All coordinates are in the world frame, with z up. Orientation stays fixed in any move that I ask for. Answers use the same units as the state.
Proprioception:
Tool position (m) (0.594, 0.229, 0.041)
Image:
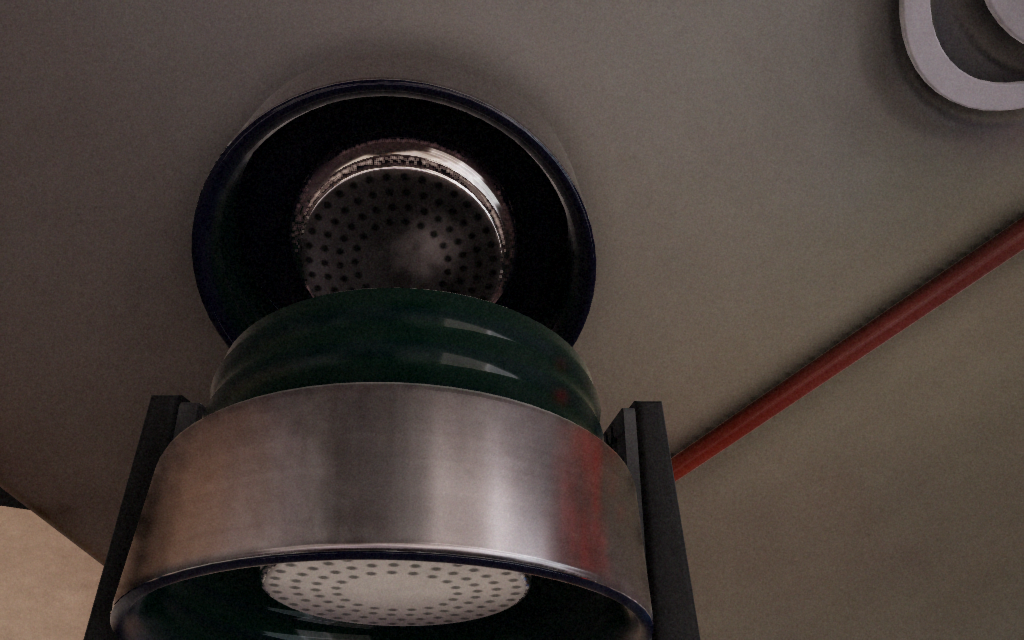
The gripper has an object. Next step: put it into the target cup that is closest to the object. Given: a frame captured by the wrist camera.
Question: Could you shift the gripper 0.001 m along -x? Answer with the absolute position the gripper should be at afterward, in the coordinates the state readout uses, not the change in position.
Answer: (0.593, 0.229, 0.041)
